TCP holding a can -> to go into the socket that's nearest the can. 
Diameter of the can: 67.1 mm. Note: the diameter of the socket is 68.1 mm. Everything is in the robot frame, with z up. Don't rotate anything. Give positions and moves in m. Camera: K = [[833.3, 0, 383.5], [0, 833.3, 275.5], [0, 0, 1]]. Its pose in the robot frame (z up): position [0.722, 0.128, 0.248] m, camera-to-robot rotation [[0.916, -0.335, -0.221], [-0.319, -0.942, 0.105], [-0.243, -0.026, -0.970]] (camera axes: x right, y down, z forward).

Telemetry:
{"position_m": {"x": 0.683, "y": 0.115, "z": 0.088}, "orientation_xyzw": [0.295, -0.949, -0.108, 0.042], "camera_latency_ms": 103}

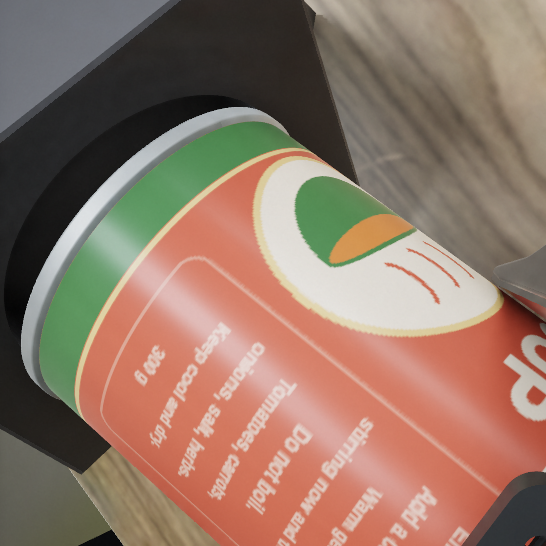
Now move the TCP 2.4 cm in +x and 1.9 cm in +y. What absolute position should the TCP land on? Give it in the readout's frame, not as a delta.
{"x": 0.707, "y": 0.134, "z": 0.088}
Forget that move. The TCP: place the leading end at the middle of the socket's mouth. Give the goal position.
{"x": 0.678, "y": 0.120, "z": 0.078}
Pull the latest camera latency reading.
103 ms
